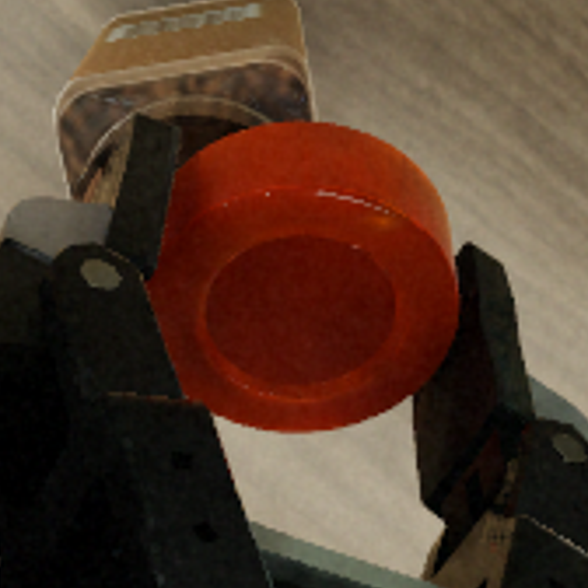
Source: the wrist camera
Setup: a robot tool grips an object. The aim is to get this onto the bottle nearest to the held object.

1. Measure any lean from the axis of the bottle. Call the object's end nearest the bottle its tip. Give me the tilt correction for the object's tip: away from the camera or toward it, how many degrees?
Away from the camera, 18°
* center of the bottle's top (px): (193, 234)
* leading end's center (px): (299, 250)
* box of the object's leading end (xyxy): [145, 119, 449, 366]
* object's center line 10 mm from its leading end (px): (300, 292)
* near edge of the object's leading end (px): (310, 119)
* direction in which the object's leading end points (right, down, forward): [-0.06, -0.57, 0.82]
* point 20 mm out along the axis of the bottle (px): (185, 278)
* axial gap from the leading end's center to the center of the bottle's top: 9.0 mm
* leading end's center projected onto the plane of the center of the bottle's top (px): (298, 231)
